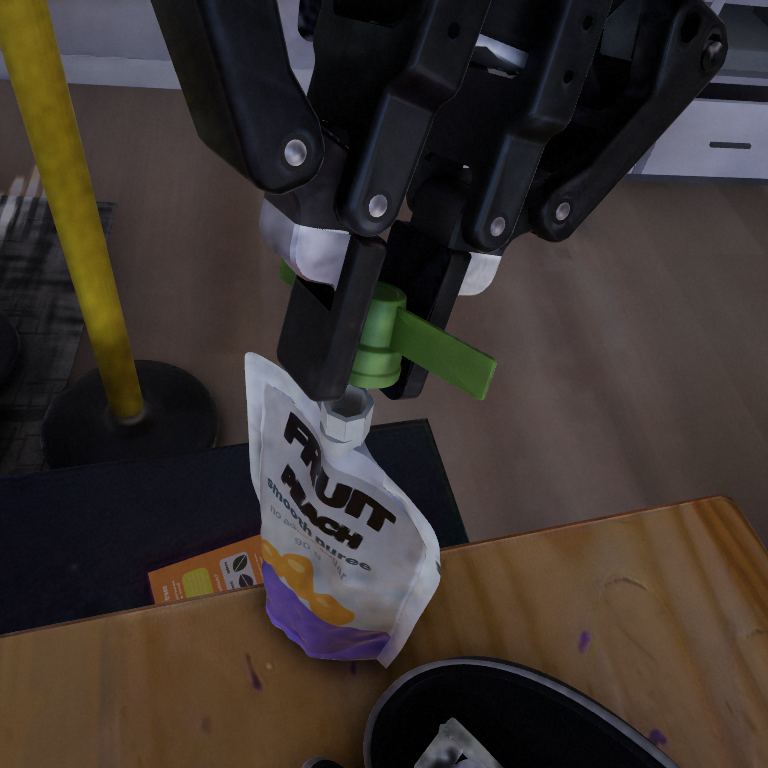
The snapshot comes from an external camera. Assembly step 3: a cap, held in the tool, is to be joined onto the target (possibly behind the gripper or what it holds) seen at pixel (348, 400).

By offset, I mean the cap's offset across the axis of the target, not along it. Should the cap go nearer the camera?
Yes

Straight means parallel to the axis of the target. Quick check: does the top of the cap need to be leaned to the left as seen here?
Yes.

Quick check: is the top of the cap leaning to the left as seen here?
No.

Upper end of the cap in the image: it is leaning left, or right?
right

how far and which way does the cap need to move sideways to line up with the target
1.9 mm left

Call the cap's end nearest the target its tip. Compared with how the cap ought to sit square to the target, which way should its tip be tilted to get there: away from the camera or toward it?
Away from the camera

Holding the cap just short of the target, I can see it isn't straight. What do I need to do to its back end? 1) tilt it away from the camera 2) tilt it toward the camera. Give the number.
2
